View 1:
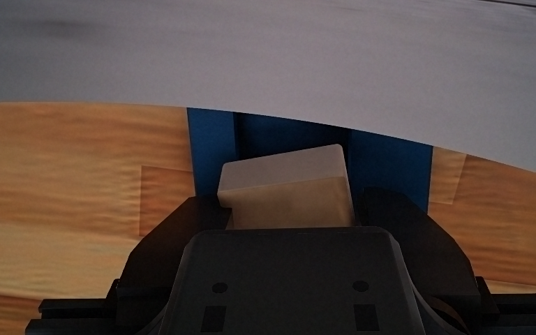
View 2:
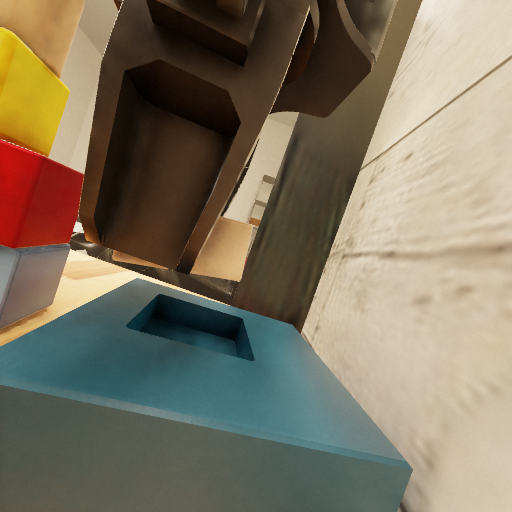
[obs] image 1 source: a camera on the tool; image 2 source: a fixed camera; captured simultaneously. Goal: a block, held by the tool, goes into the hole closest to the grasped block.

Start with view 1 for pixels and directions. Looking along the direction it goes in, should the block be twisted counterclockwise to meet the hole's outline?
No.

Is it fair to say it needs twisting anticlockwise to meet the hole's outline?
No

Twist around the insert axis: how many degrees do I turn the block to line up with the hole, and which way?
10°, clockwise

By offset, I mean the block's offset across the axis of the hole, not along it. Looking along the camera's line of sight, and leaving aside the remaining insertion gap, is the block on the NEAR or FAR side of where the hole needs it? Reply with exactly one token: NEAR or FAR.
FAR

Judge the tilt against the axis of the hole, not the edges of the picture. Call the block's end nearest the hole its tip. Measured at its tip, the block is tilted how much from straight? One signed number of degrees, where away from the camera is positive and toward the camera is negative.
-7°

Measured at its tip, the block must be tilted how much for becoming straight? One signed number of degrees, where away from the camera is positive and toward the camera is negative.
+7°
